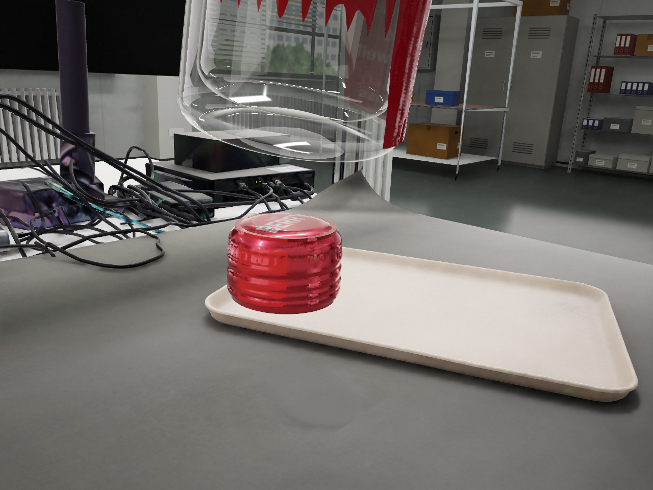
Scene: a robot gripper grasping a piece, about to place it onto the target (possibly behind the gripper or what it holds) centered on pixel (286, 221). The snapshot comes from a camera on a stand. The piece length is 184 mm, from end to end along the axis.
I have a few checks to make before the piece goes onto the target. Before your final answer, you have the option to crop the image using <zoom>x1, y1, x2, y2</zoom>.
<zoom>130, 0, 470, 340</zoom>
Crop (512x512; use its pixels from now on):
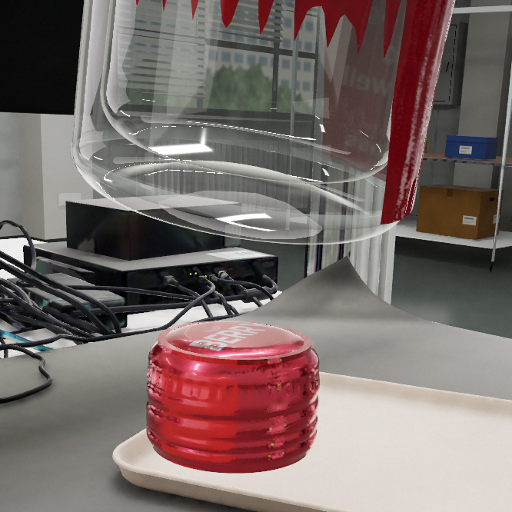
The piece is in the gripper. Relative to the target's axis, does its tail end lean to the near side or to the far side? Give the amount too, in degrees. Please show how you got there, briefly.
If it were straight, the piece would be seen about 85° from end-on
It's seen about 76° from end-on
Its tail end leans 85 - 76 = 9° to the near side, so its bottom points to the far side
Answer: 9° to the near side
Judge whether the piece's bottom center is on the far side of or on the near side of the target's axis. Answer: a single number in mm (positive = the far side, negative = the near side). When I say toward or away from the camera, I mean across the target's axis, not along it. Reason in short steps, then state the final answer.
Bottom at [240, 199], target at [235, 333]
Gap along the axis ≈ 21.0 mm
Pushed straight on, it lands at [237, 326]
Its miss has a component of 7.3 px to the far side
Scale that way ≈ 1.46 px/mm
Offset = 7.3 / 1.46 = 5.0 mm
Answer: 5.0
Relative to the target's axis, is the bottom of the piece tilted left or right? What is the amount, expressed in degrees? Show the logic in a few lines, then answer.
Bottom at [240, 199]
20 mm back along its center line: [259, 69]
If it were straight, that would be at [244, 67]
The difference has a component of 14.6 px right
At about 6.57 px/mm, that's 14.6 / 6.57 = 2.2 mm
Its tail end leans asin(2.2 / 20) = 6° that way, so its bottom points left
Answer: 6° left
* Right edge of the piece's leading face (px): [391, 222]
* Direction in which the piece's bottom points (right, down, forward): [-0.17, 0.89, 0.42]
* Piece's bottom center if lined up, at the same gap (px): [239, 202]
